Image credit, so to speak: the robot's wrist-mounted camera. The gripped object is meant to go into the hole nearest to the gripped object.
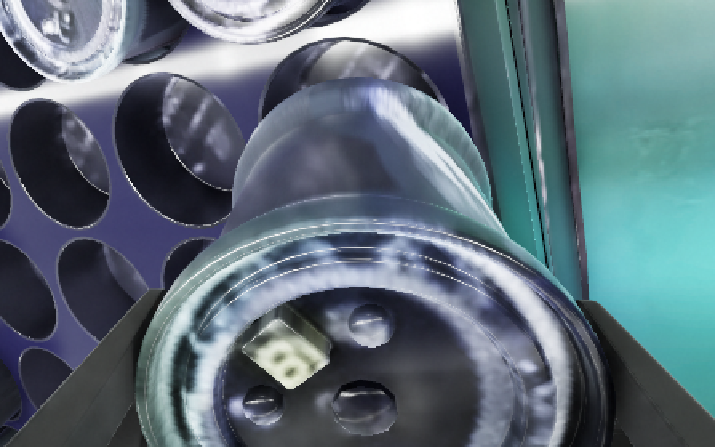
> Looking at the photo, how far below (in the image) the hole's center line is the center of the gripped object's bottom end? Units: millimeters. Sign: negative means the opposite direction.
1.0

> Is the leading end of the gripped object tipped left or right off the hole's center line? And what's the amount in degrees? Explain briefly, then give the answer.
Leading end at (358,190)
50 mm back along its center line: (361,317)
If it were straight, that would be at (281,302)
The difference has a component of 79.4 px right
At about 4.87 px/mm, that's 79.4 / 4.87 = 16.3 mm
Its tail end leans asin(16.3 / 50) = 19° that way, so its leading end points left
=> Left, 19°
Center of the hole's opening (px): (348,136)
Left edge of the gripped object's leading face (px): (240,186)
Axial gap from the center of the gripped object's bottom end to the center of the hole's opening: 35.5 mm
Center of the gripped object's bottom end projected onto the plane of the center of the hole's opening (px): (389,146)
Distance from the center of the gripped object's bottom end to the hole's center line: 15.5 mm
